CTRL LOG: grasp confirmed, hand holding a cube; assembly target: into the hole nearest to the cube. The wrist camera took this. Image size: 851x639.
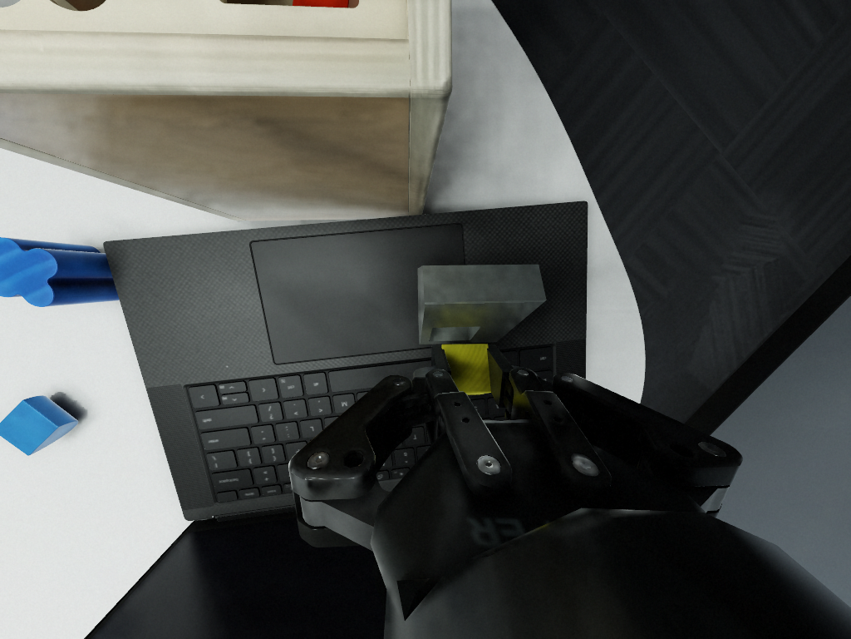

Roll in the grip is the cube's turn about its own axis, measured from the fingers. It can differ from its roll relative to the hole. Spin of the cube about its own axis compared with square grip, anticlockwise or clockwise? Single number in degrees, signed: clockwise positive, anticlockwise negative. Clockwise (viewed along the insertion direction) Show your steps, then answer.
Across its leading end, its midline runs from [439, 349] to [482, 348]
Square in the fingers, that would run from [439, 349] to [482, 348]
So it's rolled about 0°
=> 0
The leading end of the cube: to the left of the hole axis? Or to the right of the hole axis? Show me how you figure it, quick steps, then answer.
Leading end at [460, 348], hole at [453, 334]
Gap along the axis ≈ 8.8 mm
Pushed straight in, it lands at [459, 336]
Its miss has a component of 6.5 px to the right
Scale that way ≈ 1.49 px/mm
Offset = 6.5 / 1.49 = 4.4 mm
=> Right
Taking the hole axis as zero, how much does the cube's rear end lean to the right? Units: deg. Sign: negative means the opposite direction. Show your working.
Leading end at [460, 348]
20 mm back along its center line: [462, 379]
If it were straight, that would be at [463, 379]
The difference has a component of 1.0 px to the left
At about 1.56 px/mm, that's 1.0 / 1.56 = 0.6 mm
Its rear end leans asin(0.6 / 20) = 2° that way, so its leading end points to the right
=> -2
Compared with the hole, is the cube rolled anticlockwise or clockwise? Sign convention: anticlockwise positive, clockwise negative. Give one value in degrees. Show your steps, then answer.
Across its leading end, its midline runs from [439, 349] to [482, 348]
Matched to the hole, that would run from [439, 348] to [482, 348]
So it's rolled about 1° anticlockwise
=> 1
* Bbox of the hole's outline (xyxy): [428, 326, 481, 341]
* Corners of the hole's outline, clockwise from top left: [432, 327], [481, 326], [470, 340], [428, 341]
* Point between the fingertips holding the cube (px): [462, 358]
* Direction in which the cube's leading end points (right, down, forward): [-0.02, -0.95, 0.31]
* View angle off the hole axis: 74 degrees
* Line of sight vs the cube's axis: 78 degrees
